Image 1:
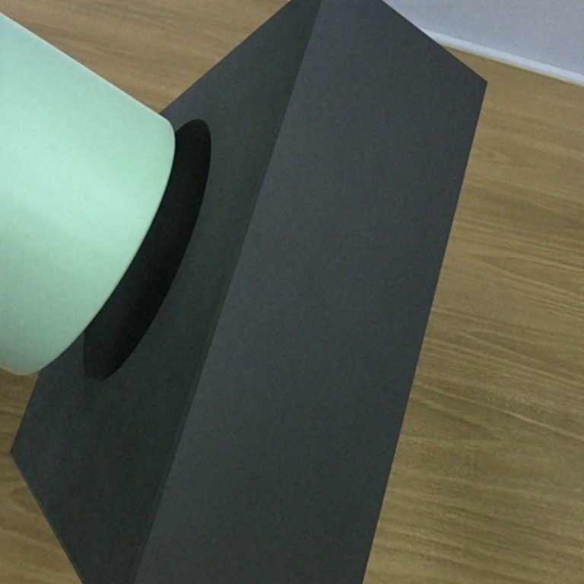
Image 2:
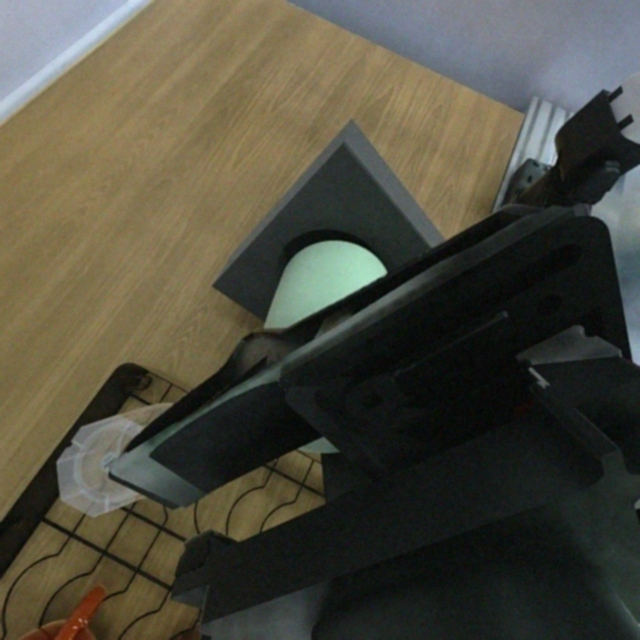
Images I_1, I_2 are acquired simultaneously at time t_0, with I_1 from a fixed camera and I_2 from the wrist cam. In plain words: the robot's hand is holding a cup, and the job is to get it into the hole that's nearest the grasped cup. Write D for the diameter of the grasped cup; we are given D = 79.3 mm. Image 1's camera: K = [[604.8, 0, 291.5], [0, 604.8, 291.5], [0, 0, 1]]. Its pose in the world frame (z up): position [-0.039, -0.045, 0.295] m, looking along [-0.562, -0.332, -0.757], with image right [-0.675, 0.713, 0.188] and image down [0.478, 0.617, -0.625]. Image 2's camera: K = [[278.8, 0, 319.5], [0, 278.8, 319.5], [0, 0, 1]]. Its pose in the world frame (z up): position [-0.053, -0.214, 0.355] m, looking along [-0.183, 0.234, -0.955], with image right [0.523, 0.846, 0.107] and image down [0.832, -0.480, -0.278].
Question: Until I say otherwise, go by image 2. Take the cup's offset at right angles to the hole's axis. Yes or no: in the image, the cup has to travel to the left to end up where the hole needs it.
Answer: Yes
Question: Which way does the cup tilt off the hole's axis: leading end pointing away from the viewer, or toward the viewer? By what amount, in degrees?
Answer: Away, 9°
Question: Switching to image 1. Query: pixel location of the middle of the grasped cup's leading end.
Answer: (87, 240)
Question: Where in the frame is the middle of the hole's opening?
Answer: (140, 246)
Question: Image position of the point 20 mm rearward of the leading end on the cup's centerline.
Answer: (16, 201)
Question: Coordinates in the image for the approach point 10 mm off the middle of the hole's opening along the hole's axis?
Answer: (107, 233)
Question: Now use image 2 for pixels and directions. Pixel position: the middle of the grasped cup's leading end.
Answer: (334, 293)
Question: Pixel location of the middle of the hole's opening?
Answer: (328, 278)
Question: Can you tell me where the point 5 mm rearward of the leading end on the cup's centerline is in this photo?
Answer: (333, 296)
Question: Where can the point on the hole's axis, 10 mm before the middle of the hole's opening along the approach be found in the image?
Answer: (326, 287)
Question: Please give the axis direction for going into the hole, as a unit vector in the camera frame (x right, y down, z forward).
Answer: [0.15, -0.73, 0.67]
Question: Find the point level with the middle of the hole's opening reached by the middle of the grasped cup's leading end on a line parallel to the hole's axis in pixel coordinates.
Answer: (336, 279)
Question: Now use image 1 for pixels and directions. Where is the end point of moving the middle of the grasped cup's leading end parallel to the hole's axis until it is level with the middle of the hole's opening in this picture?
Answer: (139, 261)
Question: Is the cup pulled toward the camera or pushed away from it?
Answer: pulled
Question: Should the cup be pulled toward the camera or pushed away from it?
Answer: pushed
